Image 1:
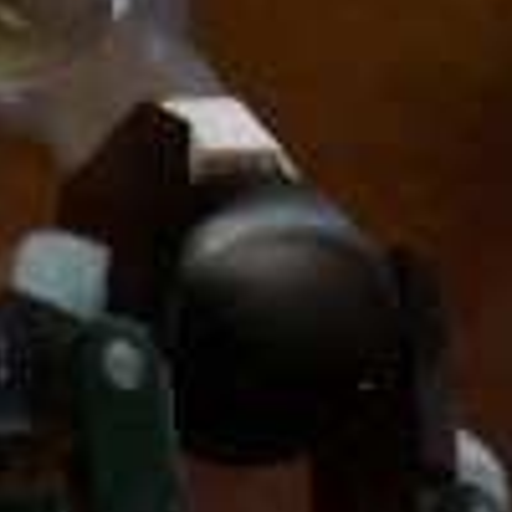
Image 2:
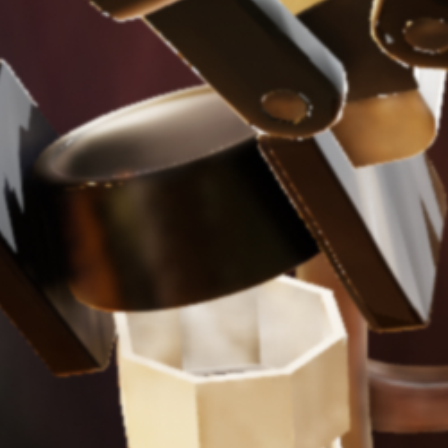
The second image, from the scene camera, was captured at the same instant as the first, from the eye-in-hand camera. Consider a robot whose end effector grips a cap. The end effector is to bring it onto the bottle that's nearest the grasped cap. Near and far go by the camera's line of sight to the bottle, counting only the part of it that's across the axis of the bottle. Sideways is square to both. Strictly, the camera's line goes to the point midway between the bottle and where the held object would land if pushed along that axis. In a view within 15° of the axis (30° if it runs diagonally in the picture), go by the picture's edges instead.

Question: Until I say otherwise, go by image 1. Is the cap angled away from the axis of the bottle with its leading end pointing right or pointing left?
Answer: right

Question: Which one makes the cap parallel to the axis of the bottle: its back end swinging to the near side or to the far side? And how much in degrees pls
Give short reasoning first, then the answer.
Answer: Leading end at (236, 287)
10 mm back along its center line: (257, 322)
If it were straight, that would be at (269, 332)
The difference has a component of 13.0 px to the near side
At about 5.1 px/mm, that's 13.0 / 5.1 = 2.5 mm
Its back end leans asin(2.5 / 10) = 14° that way, so its leading end points to the far side
Answer: 14 degrees to the far side
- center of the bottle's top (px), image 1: (221, 230)
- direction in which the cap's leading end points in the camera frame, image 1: [-0.27, -0.41, 0.87]
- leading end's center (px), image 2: (207, 257)
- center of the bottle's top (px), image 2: (227, 322)
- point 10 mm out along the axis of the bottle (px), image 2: (223, 252)
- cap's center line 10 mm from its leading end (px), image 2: (184, 182)
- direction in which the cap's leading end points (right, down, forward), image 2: [0.30, 0.91, 0.29]
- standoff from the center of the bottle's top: 10.6 mm
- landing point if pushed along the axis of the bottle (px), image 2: (211, 332)
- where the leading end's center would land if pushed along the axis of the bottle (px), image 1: (204, 243)

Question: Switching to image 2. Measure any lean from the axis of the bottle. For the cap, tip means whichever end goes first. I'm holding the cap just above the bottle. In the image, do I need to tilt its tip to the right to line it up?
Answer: No

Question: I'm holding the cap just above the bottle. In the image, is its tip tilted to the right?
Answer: Yes
